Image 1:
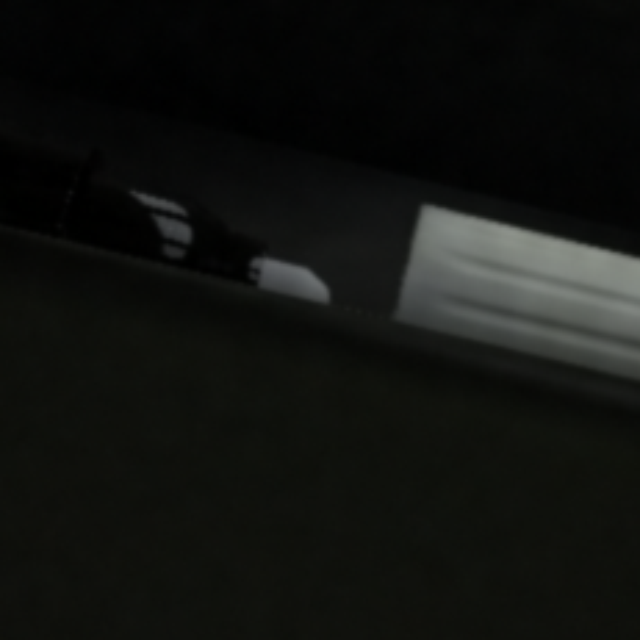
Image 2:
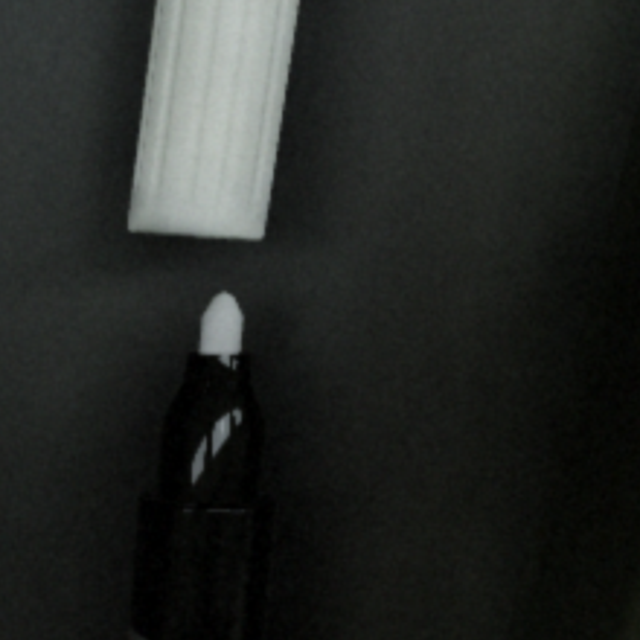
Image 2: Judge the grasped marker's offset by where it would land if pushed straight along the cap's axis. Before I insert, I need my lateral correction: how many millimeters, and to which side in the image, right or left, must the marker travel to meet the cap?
3.8 mm, left

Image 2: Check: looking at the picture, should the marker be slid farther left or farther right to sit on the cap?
Farther left

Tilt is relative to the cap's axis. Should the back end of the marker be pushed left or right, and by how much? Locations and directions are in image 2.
Left, 4°

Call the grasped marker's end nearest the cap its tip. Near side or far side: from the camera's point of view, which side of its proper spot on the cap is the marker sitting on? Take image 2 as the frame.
Far side

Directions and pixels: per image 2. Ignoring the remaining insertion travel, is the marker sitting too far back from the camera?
Yes.
